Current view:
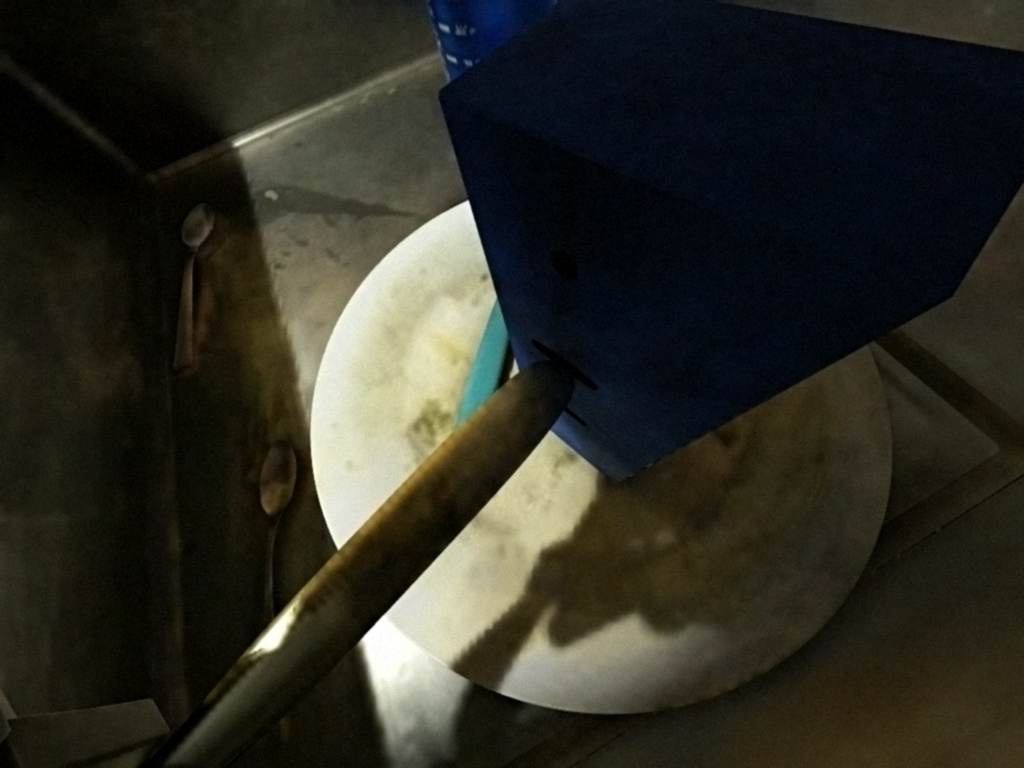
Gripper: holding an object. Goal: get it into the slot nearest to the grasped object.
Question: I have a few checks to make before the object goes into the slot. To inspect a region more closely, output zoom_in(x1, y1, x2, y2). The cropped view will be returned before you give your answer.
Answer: zoom_in(380, 260, 660, 540)
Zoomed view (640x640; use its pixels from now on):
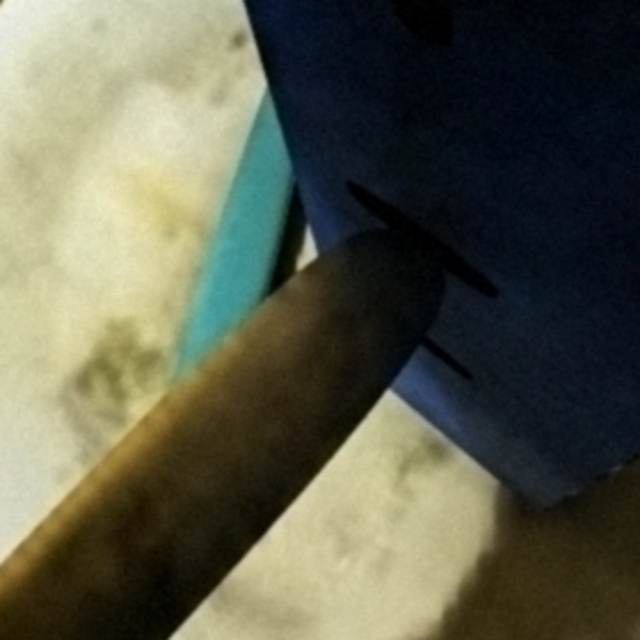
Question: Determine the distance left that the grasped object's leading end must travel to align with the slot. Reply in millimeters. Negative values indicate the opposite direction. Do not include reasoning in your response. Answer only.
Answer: 0.5
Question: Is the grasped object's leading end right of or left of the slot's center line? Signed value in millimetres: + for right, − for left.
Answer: 0.5
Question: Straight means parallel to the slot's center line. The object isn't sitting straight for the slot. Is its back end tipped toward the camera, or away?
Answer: Toward
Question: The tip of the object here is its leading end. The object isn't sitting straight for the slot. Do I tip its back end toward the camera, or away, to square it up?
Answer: Away
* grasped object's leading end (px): (418, 244)
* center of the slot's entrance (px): (418, 238)
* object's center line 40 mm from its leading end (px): (147, 526)
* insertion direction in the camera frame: [0.68, -0.71, 0.19]
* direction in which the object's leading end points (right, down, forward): [0.68, -0.67, 0.29]
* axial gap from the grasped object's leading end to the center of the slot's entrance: 0.6 mm
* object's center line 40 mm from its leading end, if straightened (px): (157, 528)
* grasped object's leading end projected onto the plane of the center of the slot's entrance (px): (422, 240)
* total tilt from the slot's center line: 6 degrees
